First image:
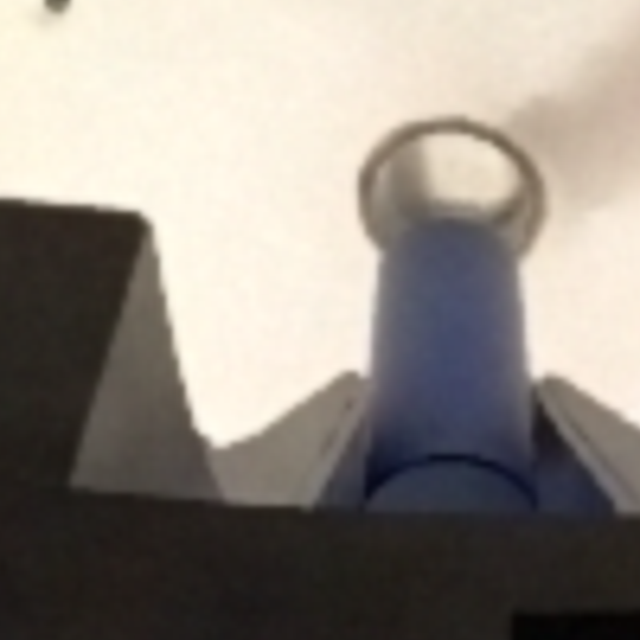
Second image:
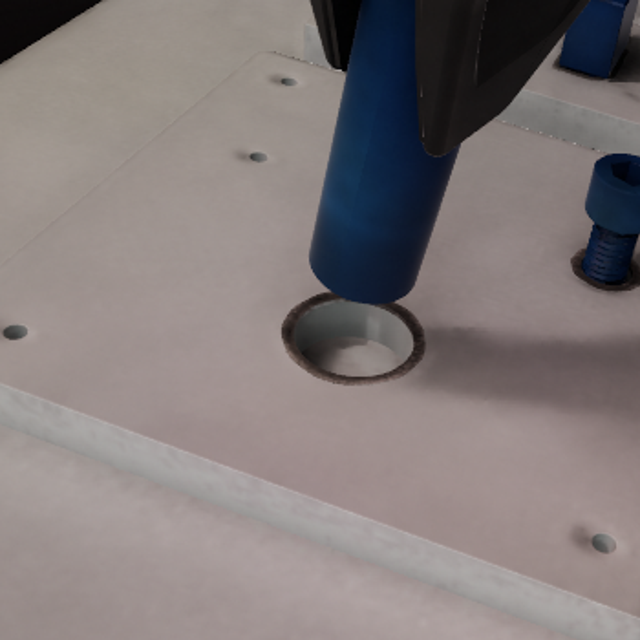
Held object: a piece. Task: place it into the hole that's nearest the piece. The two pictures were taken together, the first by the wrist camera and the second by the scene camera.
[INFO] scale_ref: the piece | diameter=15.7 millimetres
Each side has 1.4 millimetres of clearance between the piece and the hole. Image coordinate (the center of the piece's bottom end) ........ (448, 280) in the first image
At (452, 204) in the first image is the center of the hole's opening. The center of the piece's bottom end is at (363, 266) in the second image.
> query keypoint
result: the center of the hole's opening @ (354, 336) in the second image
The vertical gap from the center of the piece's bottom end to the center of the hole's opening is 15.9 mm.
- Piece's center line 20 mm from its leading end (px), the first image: (448, 368)
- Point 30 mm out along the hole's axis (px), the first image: (400, 319)
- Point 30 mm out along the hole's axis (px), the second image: (369, 167)
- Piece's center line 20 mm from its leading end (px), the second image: (392, 155)
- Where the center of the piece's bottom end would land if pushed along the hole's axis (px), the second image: (355, 349)
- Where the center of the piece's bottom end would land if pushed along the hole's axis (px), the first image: (472, 222)
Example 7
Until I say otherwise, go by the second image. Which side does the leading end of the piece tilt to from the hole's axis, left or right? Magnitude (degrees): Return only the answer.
7 degrees left
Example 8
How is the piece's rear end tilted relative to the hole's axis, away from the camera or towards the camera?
Towards
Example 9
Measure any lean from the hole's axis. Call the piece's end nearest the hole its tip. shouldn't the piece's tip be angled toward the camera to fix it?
yes
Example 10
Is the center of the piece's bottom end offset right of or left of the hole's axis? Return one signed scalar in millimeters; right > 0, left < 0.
0.3
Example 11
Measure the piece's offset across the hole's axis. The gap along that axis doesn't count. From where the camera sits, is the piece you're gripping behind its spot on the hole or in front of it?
In front
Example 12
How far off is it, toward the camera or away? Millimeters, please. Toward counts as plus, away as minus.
+3.1 mm
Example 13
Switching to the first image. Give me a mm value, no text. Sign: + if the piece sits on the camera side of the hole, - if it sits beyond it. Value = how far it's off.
-1.1
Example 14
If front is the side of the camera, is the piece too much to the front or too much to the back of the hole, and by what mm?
Too much to the back, 1.1 mm.
